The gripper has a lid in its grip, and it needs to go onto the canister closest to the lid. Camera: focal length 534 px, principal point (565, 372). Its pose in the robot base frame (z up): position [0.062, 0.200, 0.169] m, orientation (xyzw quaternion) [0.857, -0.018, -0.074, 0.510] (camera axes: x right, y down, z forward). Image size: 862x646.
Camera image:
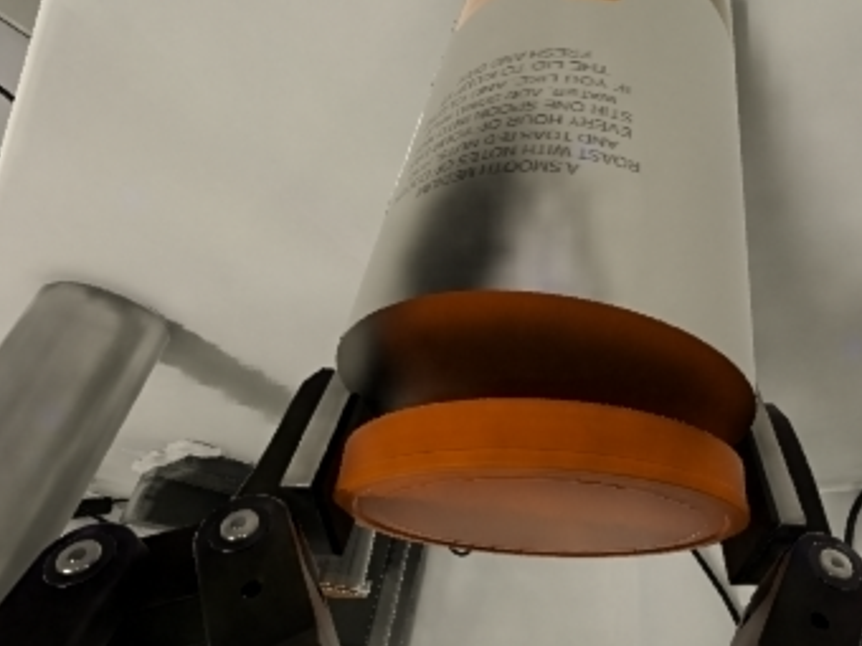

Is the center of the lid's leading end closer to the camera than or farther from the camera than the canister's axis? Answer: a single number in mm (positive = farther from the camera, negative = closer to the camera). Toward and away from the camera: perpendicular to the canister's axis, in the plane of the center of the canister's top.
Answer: 16.1

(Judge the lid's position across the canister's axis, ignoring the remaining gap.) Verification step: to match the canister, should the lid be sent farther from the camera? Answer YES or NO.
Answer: NO

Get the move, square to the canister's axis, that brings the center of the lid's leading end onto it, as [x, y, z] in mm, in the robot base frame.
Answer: [1.3, 16.2, 0.0]

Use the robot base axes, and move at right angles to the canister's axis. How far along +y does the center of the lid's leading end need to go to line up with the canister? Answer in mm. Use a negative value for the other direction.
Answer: 16.2
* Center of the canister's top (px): (544, 412)
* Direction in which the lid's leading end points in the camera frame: [0.04, -0.89, 0.46]

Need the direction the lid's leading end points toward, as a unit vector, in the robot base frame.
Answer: [-0.07, 0.02, -1.00]

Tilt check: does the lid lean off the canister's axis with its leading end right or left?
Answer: Left

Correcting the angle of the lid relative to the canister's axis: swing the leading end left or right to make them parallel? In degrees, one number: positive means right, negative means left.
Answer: 4

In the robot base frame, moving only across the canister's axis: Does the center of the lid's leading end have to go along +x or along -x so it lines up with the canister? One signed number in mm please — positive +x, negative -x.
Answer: 1.3
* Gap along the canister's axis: 7.0 mm
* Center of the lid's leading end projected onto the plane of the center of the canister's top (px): (549, 444)
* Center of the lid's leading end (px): (544, 477)
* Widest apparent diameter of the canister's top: 426 px
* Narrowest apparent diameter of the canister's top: 178 px
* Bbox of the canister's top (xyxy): [336, 290, 758, 476]
